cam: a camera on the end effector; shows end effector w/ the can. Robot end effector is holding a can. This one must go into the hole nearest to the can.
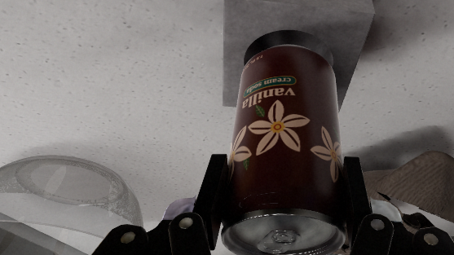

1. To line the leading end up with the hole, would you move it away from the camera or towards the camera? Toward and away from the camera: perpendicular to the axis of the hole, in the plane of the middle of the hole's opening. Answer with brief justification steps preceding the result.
Leading end at (288, 71), hole at (288, 64)
Gap along the axis ≈ 11.2 mm
Pushed straight in, it lands at (288, 59)
Its miss has a component of 4.8 px towards the camera
Scale that way ≈ 1.09 px/mm
Offset = 4.8 / 1.09 = 4.4 mm
Answer: Away
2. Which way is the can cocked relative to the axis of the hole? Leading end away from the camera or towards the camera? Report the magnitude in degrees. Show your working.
Leading end at (288, 71)
50 mm back along its center line: (286, 137)
If it were straight, that would be at (288, 138)
The difference has a component of 1.1 px towards the camera
At about 1.06 px/mm, that's 1.1 / 1.06 = 1.0 mm
Its rear end leans asin(1.0 / 50) = 1° that way, so its leading end points away from the camera
Answer: 1° away
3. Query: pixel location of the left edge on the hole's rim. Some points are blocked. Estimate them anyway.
(243, 63)
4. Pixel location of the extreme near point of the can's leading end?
(289, 43)
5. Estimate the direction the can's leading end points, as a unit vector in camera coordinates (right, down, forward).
[-0.02, -0.71, 0.70]
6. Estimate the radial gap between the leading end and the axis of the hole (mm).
4.4
